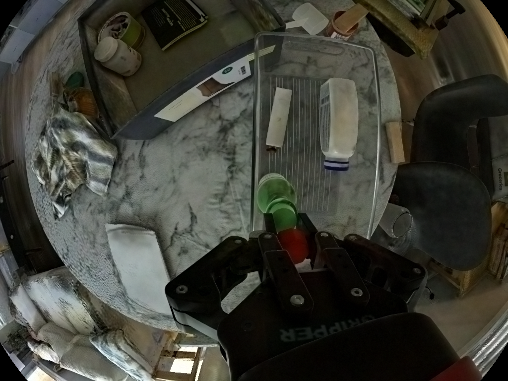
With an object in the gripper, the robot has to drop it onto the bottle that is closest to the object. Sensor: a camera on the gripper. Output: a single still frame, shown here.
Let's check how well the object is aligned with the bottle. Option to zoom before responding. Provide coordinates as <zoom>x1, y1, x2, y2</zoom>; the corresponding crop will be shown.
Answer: <zoom>230, 190, 330, 290</zoom>
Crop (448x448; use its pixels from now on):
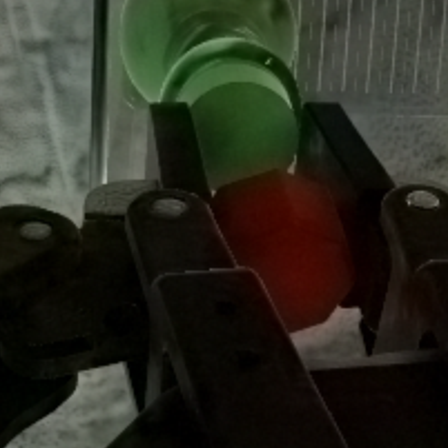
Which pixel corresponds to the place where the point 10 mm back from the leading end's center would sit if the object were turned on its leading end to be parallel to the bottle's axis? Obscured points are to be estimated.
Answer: (275, 259)
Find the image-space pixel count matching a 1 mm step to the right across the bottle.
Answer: 5.6
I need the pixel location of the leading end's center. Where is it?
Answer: (267, 232)
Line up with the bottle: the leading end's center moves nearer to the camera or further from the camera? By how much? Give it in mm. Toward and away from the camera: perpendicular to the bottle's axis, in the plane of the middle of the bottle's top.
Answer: 9.2 mm nearer
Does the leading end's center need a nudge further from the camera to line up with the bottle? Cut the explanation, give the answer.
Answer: no
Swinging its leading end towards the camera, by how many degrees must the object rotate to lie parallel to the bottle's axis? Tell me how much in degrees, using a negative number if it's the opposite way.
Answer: -14
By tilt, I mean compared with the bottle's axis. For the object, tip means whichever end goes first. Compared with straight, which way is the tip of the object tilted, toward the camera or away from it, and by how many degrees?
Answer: Toward the camera, 14°
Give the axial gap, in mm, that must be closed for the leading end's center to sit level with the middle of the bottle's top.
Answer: 21.0 mm
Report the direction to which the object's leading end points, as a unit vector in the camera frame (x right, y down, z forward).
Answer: [-0.02, -0.39, 0.92]
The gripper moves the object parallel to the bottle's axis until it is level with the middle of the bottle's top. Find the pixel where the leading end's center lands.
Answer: (253, 184)
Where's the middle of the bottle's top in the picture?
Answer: (239, 139)
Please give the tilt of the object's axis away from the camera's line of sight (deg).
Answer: 39
